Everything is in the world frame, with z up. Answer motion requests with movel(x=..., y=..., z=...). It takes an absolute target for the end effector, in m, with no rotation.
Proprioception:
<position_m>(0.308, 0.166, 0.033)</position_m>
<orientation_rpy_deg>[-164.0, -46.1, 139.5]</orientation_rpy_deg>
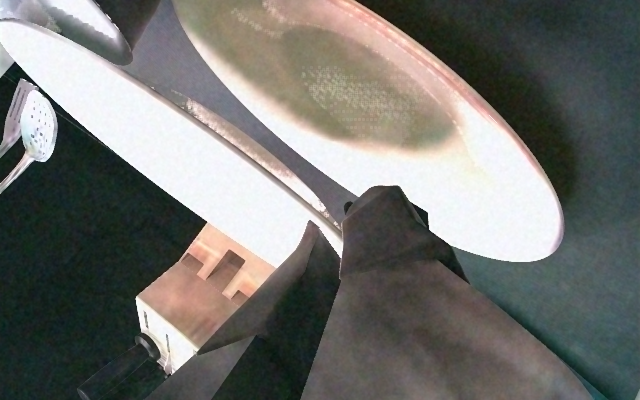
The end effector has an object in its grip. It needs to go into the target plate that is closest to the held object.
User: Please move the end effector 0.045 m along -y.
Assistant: movel(x=0.308, y=0.121, z=0.033)

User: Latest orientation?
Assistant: [-164.0, -46.1, 139.5]
